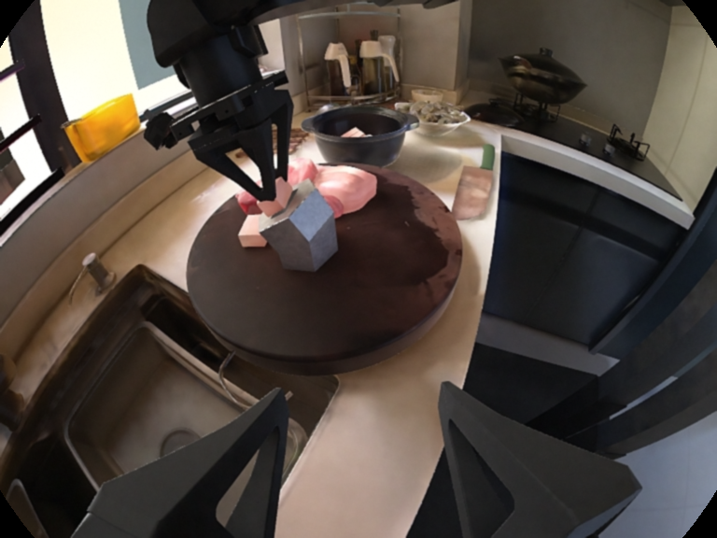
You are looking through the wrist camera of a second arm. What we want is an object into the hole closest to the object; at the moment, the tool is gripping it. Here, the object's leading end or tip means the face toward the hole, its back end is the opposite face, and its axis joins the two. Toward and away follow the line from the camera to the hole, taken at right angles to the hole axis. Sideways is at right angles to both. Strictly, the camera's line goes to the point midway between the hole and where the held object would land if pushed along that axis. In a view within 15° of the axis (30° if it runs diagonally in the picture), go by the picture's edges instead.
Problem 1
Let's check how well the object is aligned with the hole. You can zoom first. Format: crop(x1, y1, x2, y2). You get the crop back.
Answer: crop(220, 150, 320, 250)
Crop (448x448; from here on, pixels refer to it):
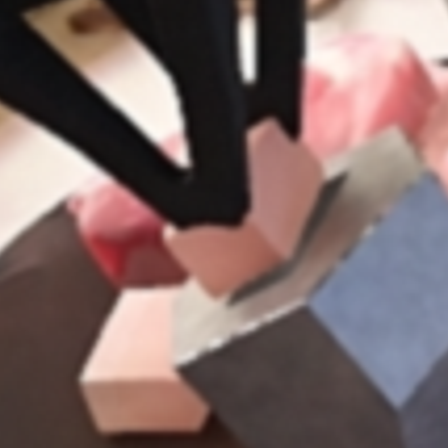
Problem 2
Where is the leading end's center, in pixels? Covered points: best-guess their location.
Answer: (272, 237)
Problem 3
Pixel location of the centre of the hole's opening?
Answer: (287, 236)
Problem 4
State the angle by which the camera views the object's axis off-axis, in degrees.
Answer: 73
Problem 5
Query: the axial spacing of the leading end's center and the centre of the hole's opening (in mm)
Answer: 2.1
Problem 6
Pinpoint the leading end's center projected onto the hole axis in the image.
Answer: (281, 229)
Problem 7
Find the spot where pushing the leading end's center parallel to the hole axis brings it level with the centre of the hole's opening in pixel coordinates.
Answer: (278, 244)
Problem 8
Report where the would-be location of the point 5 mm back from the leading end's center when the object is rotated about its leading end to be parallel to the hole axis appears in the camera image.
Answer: (258, 220)
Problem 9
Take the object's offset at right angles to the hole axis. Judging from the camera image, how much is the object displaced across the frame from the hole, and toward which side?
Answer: 2.5 mm toward the left
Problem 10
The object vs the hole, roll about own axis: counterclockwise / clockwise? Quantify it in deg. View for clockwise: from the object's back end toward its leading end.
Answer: 9° counterclockwise
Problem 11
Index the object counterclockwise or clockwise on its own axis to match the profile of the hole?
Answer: Clockwise
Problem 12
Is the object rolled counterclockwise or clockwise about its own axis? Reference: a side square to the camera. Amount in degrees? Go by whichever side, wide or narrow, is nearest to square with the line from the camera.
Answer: 30° clockwise
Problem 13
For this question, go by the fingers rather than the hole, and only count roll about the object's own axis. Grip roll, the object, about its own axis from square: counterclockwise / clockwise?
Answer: Counterclockwise
